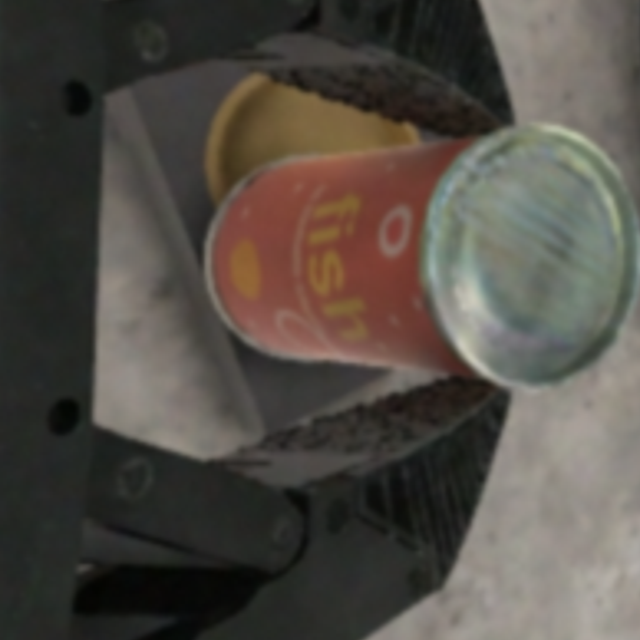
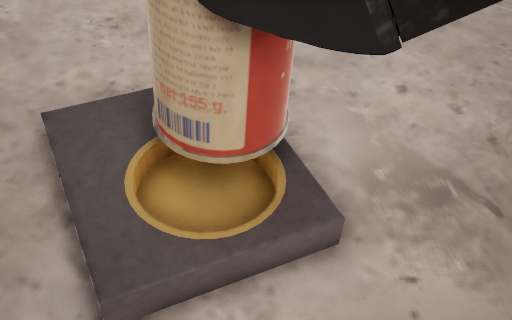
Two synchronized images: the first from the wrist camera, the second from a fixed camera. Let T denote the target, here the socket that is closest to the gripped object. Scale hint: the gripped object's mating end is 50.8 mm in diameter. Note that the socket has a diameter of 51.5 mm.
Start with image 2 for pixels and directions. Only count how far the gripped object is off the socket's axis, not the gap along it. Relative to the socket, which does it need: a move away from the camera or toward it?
toward
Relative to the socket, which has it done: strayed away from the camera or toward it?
away
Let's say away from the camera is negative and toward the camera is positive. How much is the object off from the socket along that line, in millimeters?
-23.4 mm
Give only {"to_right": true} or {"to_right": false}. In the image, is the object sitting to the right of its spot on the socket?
{"to_right": true}
